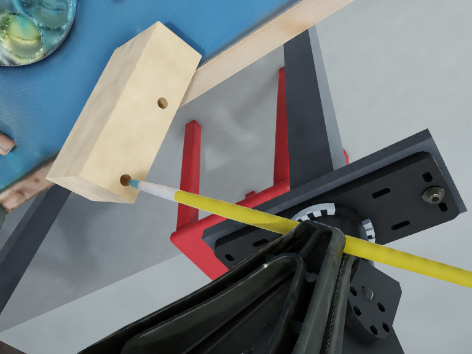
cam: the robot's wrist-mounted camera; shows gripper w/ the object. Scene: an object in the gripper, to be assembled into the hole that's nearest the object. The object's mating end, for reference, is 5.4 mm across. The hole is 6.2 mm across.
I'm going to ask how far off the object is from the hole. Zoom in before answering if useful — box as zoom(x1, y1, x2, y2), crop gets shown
zoom(80, 140, 180, 240)
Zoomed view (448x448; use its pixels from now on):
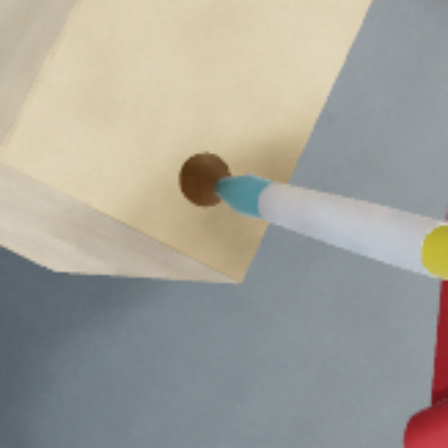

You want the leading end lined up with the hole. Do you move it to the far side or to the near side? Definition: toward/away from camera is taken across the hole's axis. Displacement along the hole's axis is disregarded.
Near side

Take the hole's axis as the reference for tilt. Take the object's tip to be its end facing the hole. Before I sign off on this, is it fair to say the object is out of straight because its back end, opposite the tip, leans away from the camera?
Yes

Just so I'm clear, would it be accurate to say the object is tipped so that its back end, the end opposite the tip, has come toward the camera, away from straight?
No

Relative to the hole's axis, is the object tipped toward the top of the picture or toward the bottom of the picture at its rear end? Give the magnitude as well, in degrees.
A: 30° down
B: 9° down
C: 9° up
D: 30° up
B

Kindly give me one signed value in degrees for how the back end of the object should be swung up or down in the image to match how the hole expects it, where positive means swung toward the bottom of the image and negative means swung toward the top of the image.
-9°
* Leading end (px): [222, 187]
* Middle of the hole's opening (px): [205, 179]
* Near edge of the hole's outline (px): [178, 180]
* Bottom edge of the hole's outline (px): [206, 207]
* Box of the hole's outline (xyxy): [179, 152, 231, 207]
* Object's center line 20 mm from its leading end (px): [314, 213]
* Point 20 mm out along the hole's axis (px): [283, 176]
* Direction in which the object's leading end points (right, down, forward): [-0.66, -0.13, 0.74]
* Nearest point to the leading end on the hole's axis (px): [211, 179]
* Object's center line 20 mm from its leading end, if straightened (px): [301, 185]
